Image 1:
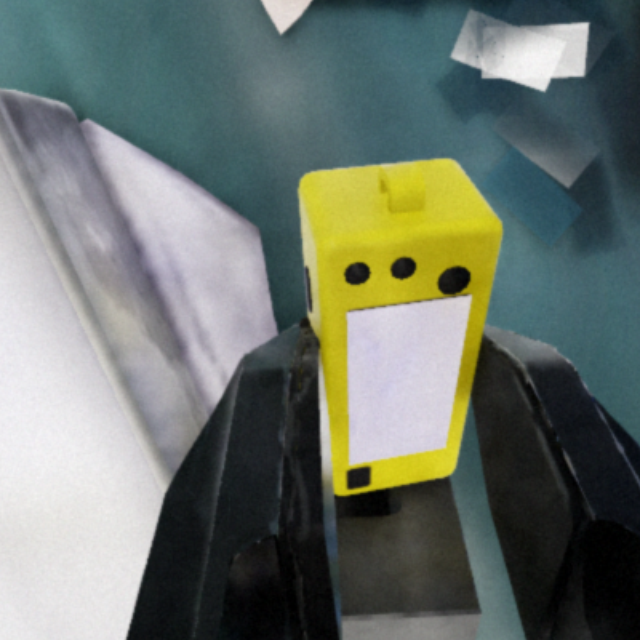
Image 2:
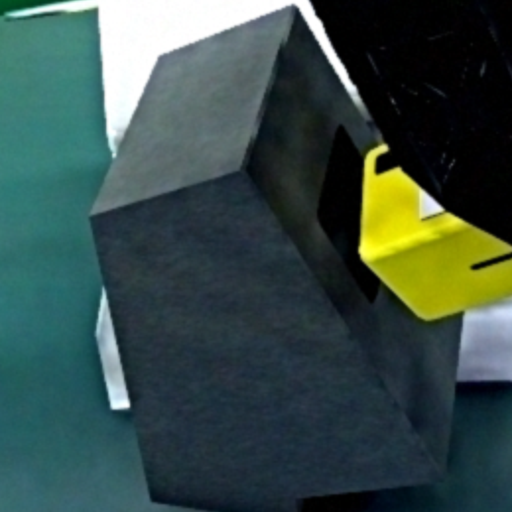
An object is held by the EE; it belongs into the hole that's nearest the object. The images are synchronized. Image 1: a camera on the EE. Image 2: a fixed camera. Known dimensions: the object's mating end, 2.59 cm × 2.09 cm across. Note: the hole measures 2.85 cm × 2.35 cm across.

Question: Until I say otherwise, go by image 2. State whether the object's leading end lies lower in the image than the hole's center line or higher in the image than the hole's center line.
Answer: Lower
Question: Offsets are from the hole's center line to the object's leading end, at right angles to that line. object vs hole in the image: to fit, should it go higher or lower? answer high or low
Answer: high
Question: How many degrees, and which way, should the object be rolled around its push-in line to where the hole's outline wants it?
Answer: 8.9° clockwise.
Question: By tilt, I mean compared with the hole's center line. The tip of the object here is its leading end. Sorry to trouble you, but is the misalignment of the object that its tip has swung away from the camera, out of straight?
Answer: Yes
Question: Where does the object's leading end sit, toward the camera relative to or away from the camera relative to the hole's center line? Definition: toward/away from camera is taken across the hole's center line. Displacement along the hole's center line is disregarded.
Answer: Toward
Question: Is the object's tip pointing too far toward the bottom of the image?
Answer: Yes
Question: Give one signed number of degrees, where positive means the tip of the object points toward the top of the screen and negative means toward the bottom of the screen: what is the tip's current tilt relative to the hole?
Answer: -5.5
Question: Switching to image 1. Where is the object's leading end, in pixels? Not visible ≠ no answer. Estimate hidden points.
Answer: (383, 449)
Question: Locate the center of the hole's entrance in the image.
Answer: (332, 473)
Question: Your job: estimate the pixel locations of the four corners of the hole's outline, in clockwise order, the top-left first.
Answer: (272, 437), (391, 432), (402, 515), (264, 521)
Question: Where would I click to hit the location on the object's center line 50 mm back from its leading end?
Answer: (392, 255)
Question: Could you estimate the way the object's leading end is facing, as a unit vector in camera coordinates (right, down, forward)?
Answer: [0.00, 0.73, 0.68]
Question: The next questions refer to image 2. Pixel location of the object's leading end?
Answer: (390, 237)
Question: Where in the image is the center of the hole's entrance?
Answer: (356, 212)
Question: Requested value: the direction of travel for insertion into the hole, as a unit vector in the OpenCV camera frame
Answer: [-0.74, 0.25, 0.63]
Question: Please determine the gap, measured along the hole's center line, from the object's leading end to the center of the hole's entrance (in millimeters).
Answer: 8.4 mm
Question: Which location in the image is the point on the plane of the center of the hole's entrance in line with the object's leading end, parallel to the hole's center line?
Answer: (345, 248)
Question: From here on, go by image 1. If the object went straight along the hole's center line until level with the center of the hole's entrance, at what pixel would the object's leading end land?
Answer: (382, 475)
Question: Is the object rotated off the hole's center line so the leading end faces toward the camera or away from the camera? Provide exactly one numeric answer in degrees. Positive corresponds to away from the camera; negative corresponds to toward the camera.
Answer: 6.6
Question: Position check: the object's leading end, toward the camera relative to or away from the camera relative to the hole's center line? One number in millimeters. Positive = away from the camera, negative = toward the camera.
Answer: -0.4
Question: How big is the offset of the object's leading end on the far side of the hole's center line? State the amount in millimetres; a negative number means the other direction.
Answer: -0.4
